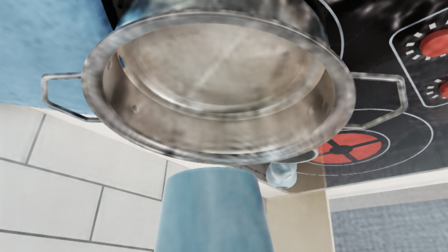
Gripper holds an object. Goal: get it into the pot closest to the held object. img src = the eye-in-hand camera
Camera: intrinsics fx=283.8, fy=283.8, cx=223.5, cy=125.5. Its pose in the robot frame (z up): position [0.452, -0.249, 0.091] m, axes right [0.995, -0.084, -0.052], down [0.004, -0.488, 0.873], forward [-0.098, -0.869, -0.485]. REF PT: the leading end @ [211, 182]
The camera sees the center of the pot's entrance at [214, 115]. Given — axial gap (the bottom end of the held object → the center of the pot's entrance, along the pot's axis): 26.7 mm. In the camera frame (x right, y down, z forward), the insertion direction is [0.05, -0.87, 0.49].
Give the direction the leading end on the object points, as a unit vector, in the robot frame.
[-0.11, 0.02, -0.99]
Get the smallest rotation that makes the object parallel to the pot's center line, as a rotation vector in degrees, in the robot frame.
[-1, -6, 0]
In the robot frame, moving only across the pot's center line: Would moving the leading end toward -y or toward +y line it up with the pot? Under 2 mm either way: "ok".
ok
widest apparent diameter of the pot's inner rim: 256 px
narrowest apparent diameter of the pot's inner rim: 141 px
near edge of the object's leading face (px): [213, 166]
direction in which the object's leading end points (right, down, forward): [-0.06, -0.88, 0.48]
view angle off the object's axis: 73°
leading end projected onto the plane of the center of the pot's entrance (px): [216, 116]
